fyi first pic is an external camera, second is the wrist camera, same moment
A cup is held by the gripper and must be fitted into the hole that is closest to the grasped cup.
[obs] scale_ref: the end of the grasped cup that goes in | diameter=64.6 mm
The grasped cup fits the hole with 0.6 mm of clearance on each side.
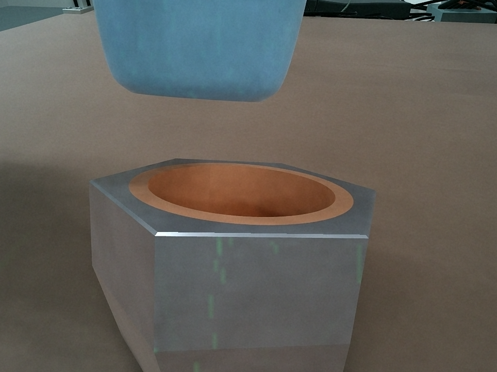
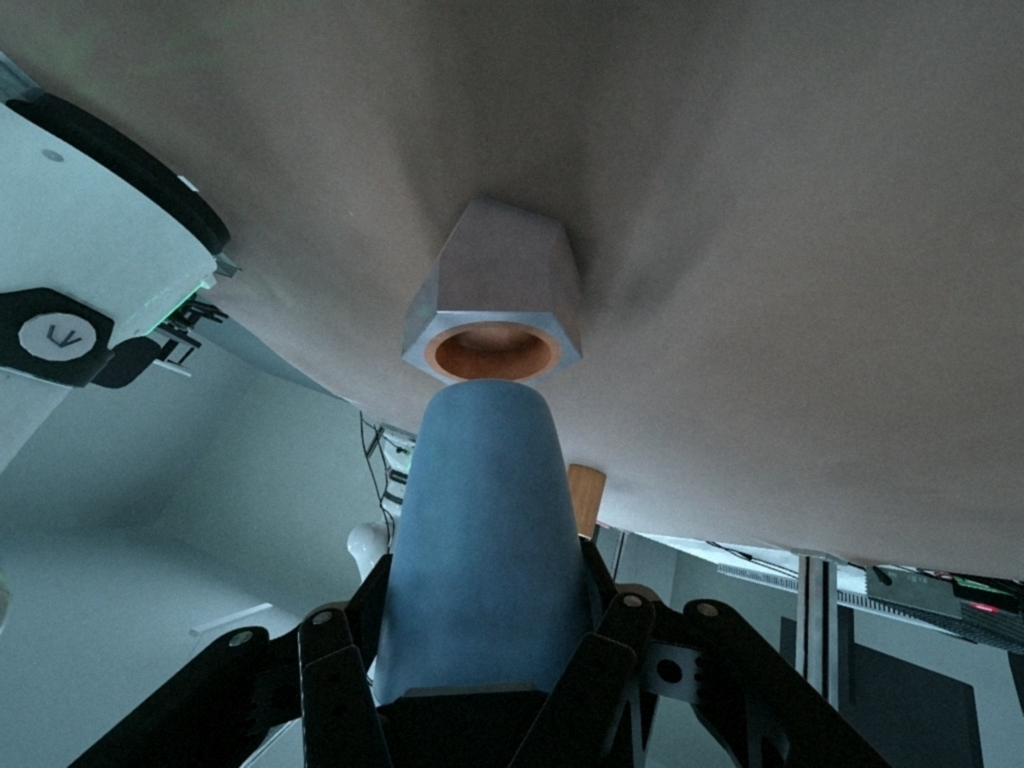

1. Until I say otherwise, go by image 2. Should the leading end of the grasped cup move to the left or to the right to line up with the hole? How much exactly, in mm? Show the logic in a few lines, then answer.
Leading end at (488, 396), hole at (493, 359)
Gap along the axis ≈ 29.5 mm
Pushed straight in, it lands at (487, 343)
Its miss has a component of 5.9 px to the left
Scale that way ≈ 1.83 px/mm
Offset = 5.9 / 1.83 = 3.2 mm
Answer: 3.2 mm right
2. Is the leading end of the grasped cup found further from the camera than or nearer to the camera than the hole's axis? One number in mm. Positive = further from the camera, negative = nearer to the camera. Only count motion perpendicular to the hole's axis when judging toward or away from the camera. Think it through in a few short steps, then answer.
Image 2: leading end at (488, 396), hole at (493, 359)
Image 1: leading end at (198, 97), hole at (242, 185)
Let g be the gap along the axis, d the offset away from image 2's camera, and s the offset to the right in image 2
s ≈ -3.3 mm
In image 2 it looks 18.2 mm out along the axis: 0.89 g + 0.46 d = 18.2
In image 1 it looks -17.5 mm across the axis (right is positive): 0.94 d + 0.35 s = -17.5
Solving: g = 29.4 mm, d = -17.4 mm
Answer: -17.4
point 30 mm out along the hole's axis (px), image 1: (248, 99)
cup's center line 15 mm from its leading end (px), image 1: (200, 51)
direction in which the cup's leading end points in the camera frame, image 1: [-0.07, 0.96, 0.26]
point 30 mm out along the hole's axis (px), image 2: (494, 408)
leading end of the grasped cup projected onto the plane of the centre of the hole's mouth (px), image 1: (195, 179)
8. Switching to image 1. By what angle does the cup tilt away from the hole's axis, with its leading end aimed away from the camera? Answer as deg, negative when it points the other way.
0
